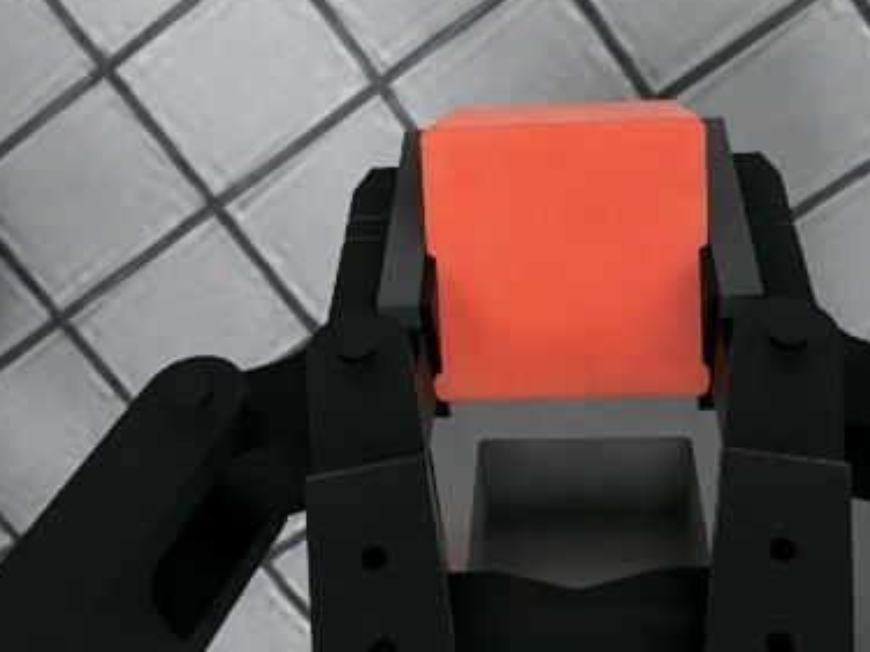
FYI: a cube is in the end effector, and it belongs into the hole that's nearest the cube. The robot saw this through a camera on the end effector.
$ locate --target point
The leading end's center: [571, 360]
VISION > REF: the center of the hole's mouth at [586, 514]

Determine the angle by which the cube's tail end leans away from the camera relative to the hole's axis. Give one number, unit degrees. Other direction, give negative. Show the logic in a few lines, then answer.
If it were straight, the cube would be seen about 53° from end-on
It's seen about 73° from end-on
Its tail end leans 73 - 53 = 20° away from the camera, so its leading end points towards the camera
So: 20
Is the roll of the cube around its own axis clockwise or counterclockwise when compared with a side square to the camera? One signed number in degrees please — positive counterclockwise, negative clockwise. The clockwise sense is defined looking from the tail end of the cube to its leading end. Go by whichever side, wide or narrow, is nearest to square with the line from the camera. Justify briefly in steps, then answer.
Across its leading end, its midline runs from [449, 363] to [695, 357]
Square to the camera, that would run from [448, 363] to [695, 356]
So it's rolled about 1° clockwise
So: -1
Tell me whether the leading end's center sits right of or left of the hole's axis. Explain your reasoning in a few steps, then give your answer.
Leading end at [571, 360], hole at [586, 514]
Gap along the axis ≈ 30.1 mm
Pushed straight in, it lands at [575, 514]
Its miss has a component of 11.1 px left
Scale that way ≈ 6.39 px/mm
Offset = 11.1 / 6.39 = 1.7 mm
So: left
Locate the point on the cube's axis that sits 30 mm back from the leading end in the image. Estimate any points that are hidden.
[563, 152]
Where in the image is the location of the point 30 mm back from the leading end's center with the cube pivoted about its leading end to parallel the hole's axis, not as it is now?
[565, 174]
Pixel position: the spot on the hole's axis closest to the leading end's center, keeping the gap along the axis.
[583, 360]
